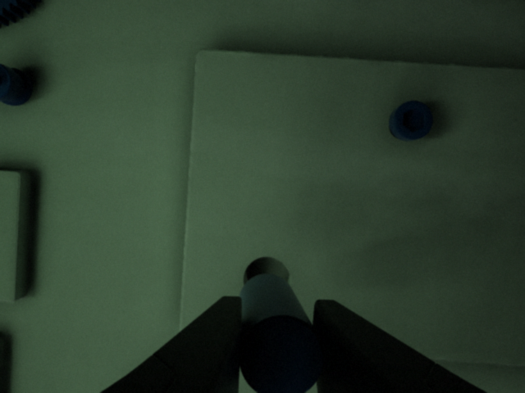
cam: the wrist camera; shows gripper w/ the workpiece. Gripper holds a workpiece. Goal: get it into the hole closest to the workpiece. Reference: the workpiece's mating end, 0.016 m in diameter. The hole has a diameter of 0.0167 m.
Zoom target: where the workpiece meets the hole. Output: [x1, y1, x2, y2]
[170, 173, 390, 393]
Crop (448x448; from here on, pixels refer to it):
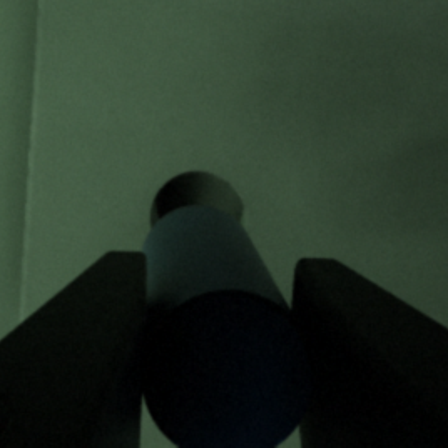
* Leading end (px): (197, 260)
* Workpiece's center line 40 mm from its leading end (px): (220, 344)
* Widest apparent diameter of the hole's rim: 95 px
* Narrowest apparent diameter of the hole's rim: 93 px
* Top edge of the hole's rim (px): (198, 170)
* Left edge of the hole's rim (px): (150, 217)
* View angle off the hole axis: 12°
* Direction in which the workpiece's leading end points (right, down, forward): [-0.05, 0.00, 1.00]
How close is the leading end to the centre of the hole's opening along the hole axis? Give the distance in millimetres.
Unclear when looking along the axis: probably 34 to 53 mm. A side view would settle it.
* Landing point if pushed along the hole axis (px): (202, 207)
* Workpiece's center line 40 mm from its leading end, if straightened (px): (187, 362)
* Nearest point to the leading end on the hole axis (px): (191, 274)
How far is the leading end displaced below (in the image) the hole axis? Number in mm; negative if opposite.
-1.9
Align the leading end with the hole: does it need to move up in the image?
No
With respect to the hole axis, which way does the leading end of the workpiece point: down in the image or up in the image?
Down
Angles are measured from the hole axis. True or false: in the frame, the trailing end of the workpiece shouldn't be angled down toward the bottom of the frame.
False
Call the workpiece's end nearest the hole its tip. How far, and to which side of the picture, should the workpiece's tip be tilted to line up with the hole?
5° to the right
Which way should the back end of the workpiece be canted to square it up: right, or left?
It should be canted left.
